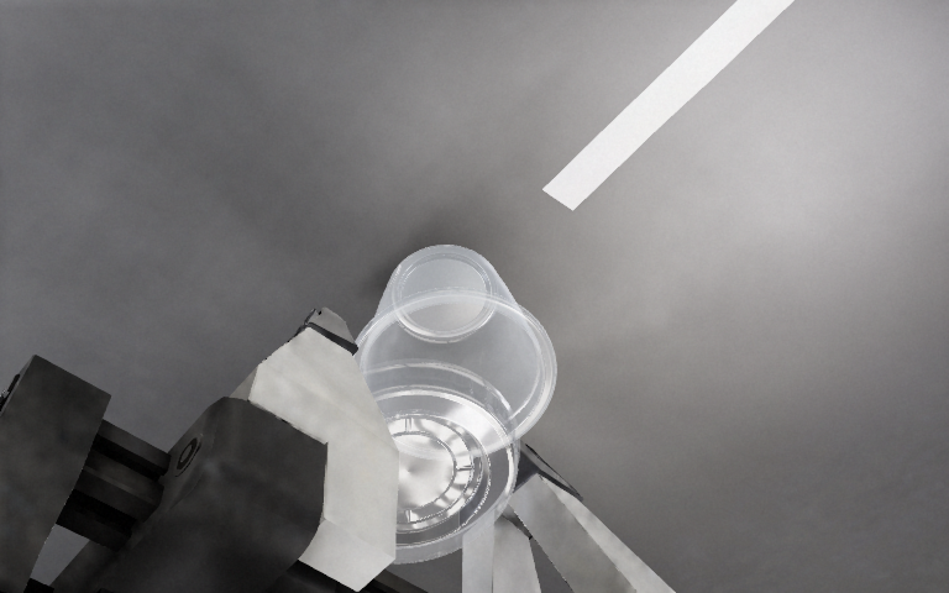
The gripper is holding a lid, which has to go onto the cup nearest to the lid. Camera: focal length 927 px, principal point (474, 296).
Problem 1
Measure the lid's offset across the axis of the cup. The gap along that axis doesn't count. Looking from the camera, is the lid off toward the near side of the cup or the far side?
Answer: Far side
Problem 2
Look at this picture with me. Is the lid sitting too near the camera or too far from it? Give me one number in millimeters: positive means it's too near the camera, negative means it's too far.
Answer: -11.1 mm
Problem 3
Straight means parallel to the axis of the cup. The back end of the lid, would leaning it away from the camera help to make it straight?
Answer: Yes
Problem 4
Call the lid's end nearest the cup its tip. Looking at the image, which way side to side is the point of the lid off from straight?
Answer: Left
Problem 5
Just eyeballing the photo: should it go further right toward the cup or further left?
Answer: It should go further right.
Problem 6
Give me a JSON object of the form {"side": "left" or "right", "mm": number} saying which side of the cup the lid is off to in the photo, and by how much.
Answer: {"side": "left", "mm": 10.4}
